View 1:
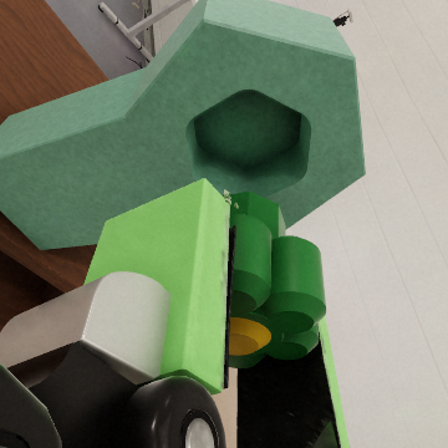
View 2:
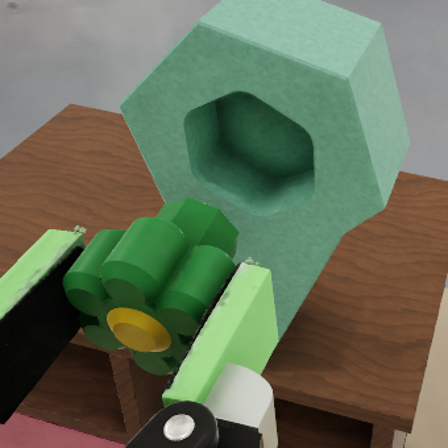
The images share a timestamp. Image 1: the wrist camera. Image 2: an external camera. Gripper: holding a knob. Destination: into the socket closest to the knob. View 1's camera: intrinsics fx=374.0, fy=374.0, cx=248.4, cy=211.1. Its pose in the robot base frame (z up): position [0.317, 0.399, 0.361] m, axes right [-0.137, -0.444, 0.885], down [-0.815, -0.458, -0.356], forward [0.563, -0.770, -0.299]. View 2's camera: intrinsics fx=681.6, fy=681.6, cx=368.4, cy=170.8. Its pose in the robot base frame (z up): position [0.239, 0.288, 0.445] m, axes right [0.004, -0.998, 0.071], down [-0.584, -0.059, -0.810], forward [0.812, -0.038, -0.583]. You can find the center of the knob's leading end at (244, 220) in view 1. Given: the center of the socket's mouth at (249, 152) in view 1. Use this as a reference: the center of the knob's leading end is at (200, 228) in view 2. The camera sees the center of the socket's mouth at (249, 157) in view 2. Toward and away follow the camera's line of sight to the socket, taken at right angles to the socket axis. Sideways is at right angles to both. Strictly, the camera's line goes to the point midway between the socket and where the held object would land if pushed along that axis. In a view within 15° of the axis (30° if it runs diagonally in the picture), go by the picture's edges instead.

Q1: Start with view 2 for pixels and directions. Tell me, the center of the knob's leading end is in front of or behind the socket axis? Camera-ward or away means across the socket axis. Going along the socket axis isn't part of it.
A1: Behind

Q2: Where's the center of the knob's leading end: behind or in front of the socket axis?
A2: Behind

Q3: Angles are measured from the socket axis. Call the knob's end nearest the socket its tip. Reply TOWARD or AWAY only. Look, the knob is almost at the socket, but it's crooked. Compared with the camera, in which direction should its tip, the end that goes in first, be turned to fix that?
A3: AWAY

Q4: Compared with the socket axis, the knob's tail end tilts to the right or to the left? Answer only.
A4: Right

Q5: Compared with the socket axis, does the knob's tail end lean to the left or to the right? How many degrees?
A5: Right, 3.4°

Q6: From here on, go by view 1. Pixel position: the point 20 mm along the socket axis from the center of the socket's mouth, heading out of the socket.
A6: (250, 192)

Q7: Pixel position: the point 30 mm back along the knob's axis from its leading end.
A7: (235, 326)

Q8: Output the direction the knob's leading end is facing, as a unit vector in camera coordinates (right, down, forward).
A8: [0.06, -0.72, 0.69]

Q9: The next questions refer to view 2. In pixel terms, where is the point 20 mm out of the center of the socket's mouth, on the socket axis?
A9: (220, 197)

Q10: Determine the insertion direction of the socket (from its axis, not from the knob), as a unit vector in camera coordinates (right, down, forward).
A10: [0.25, -0.55, 0.80]

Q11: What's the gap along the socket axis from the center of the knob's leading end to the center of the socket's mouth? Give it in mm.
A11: 30.9 mm

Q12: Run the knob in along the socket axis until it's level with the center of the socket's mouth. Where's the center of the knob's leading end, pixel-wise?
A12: (248, 162)

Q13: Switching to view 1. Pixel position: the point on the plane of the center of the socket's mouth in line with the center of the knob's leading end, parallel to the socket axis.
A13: (243, 153)
